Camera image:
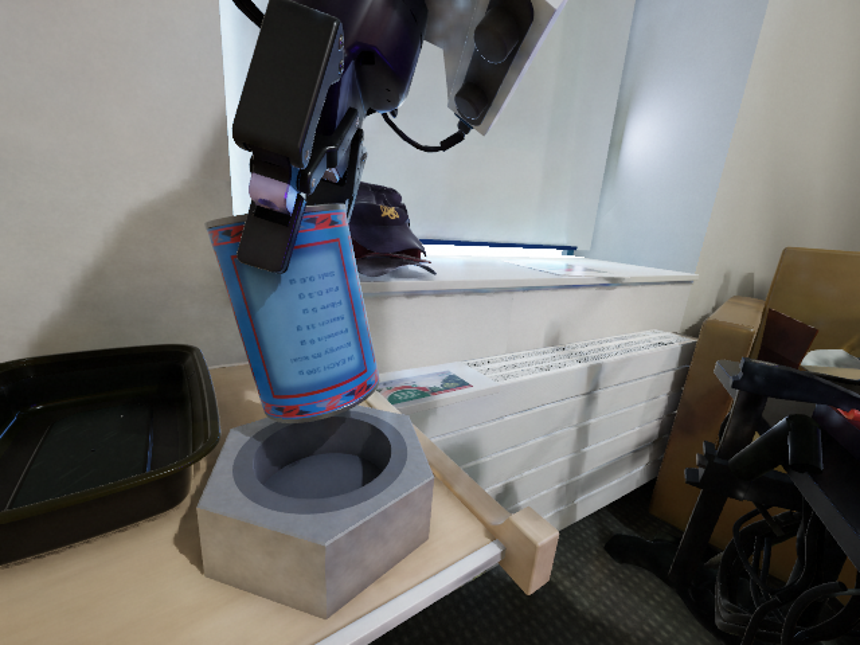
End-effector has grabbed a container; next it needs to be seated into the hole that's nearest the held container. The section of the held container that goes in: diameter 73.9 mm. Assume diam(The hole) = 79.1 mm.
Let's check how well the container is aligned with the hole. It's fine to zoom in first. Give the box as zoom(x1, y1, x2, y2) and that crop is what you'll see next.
zoom(130, 250, 490, 610)
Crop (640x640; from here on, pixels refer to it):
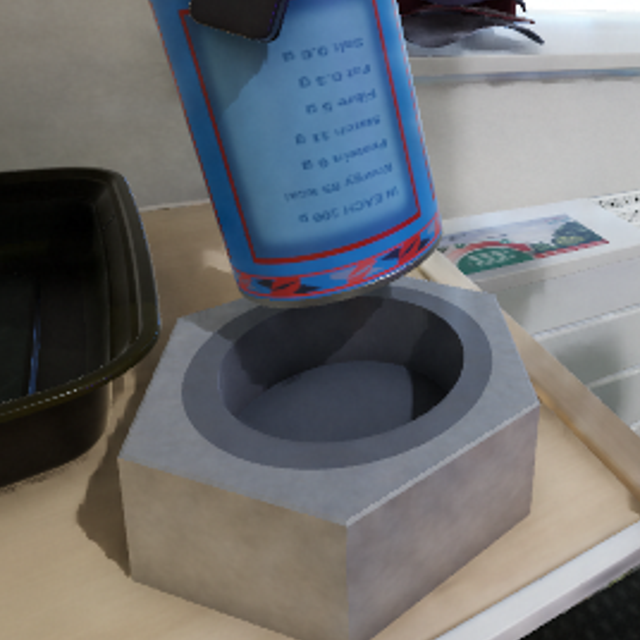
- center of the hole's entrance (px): [346, 356]
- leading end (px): [344, 252]
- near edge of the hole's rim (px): [347, 441]
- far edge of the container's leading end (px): [345, 216]
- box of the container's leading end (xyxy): [238, 210, 442, 308]
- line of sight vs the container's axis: 67 deg
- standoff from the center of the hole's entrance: 24.8 mm
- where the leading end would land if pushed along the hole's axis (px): [344, 312]
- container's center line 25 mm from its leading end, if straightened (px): [343, 189]
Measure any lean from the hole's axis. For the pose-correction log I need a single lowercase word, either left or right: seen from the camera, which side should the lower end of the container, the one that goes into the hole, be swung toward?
left
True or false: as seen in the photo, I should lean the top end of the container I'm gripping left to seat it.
False
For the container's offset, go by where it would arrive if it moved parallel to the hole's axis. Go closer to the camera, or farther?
Closer.
